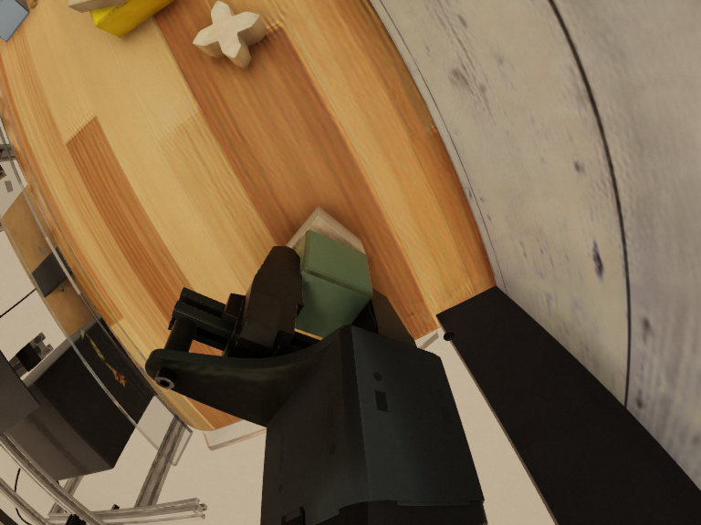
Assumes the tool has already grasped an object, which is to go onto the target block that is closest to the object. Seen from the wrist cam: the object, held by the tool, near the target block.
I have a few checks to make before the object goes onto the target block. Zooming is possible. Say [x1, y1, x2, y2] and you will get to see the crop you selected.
[250, 200, 390, 340]
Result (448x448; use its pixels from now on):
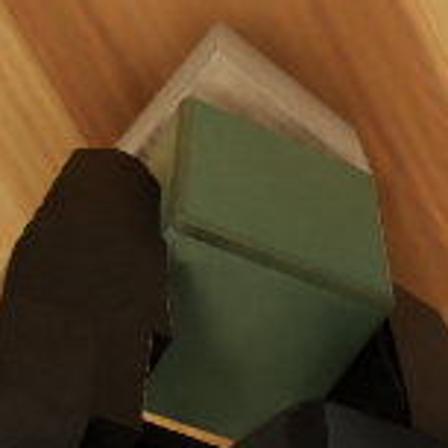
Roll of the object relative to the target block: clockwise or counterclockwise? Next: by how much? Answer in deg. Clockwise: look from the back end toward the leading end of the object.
Counterclockwise, 13°
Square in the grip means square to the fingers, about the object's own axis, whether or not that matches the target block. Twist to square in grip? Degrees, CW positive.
+2°
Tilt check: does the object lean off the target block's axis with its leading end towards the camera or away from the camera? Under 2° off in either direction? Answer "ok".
Towards
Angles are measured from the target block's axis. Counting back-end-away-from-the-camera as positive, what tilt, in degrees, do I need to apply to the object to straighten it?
-16 degrees
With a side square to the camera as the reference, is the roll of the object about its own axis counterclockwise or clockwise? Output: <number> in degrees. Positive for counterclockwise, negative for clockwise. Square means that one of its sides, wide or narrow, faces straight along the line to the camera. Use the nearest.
-26
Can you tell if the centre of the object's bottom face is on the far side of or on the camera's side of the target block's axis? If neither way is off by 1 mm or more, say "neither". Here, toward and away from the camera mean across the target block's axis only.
neither
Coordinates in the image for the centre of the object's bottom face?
(233, 212)
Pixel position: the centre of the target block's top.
(232, 191)
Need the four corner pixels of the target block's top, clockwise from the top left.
(215, 50), (376, 180), (249, 321), (89, 202)
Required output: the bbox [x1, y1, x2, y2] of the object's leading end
[97, 88, 376, 319]
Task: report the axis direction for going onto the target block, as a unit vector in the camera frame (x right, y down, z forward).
[-0.07, -0.32, 0.95]
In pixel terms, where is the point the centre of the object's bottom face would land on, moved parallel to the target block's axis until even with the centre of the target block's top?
(233, 193)
